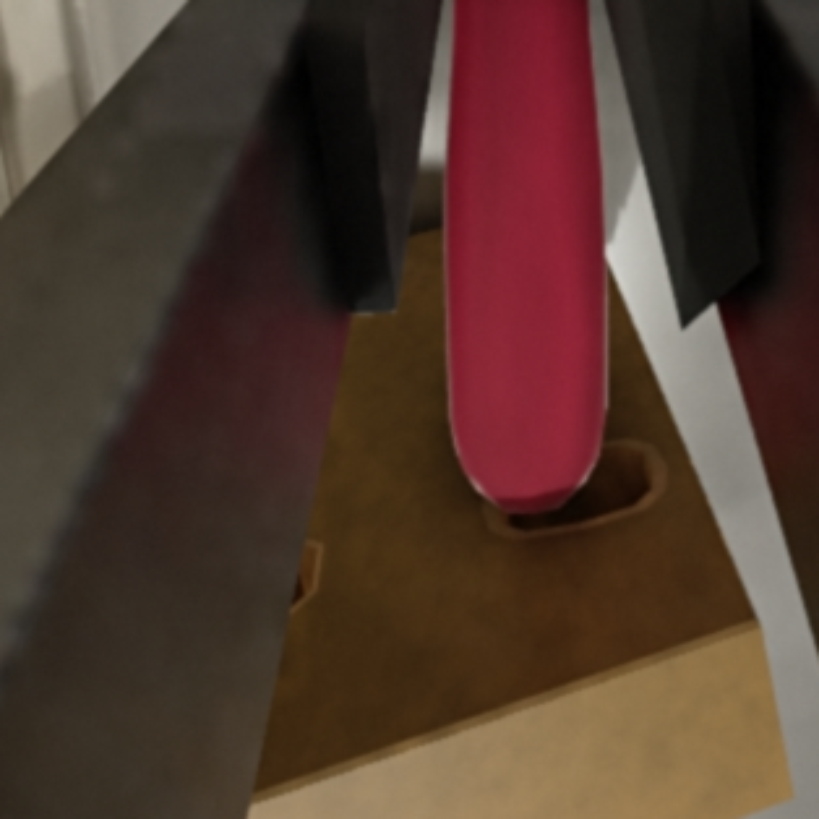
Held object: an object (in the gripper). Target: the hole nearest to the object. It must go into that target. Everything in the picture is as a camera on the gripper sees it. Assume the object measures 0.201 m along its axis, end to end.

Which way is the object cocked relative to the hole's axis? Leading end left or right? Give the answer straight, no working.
Left
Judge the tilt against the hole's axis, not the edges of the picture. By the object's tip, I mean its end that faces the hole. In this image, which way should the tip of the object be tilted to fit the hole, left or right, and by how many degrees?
Right, 10 degrees
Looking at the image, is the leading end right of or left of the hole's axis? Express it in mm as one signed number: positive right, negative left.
-6.1
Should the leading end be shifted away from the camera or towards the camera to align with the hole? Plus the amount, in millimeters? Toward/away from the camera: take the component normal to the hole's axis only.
Away, 3.0 mm
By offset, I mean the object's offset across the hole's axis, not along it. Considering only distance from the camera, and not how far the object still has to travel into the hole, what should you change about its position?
Move it farther from the camera
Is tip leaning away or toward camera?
away
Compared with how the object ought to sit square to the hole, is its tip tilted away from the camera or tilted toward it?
Away from the camera
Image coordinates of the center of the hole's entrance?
(574, 486)
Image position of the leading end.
(529, 495)
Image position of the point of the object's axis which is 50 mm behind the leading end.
(525, 148)
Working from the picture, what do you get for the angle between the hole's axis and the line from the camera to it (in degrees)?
42°
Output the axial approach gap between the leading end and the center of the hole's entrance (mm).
4.0 mm
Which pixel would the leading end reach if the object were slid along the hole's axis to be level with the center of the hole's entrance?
(535, 523)
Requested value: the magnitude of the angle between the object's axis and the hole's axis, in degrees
12°
